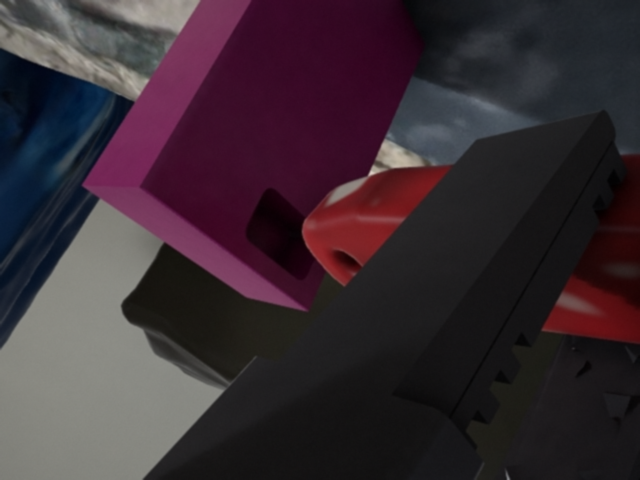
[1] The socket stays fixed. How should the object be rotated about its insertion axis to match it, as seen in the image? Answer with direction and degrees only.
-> counterclockwise 14 degrees
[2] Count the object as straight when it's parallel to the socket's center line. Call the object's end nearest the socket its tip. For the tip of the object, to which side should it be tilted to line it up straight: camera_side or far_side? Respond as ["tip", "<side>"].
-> ["tip", "camera_side"]
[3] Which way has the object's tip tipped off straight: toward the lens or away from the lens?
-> Away from the lens, by 16°.
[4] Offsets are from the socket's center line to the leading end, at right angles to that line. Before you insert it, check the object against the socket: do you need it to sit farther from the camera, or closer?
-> Farther
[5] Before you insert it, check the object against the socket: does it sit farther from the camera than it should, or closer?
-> Closer
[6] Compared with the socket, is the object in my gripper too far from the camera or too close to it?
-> It's too close to the camera.
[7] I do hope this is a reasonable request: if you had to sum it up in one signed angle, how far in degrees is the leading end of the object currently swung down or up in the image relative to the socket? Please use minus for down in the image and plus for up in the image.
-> -2°
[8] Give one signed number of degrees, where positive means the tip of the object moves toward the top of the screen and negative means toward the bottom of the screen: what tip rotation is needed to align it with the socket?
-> 2
